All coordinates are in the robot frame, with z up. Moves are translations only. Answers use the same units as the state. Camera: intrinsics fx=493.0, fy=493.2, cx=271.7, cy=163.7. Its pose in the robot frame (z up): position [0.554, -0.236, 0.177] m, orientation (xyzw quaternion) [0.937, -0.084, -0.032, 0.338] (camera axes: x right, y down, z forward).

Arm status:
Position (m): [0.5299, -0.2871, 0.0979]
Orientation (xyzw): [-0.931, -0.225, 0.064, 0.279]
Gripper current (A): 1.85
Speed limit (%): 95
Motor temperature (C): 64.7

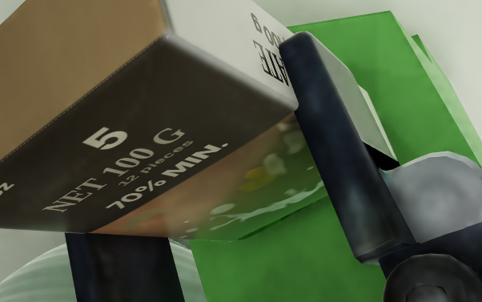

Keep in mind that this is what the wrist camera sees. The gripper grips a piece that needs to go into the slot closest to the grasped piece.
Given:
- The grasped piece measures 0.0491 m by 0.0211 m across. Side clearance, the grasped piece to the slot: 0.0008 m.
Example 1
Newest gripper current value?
1.85 A
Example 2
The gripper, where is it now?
[0.5299, -0.2871, 0.0979]
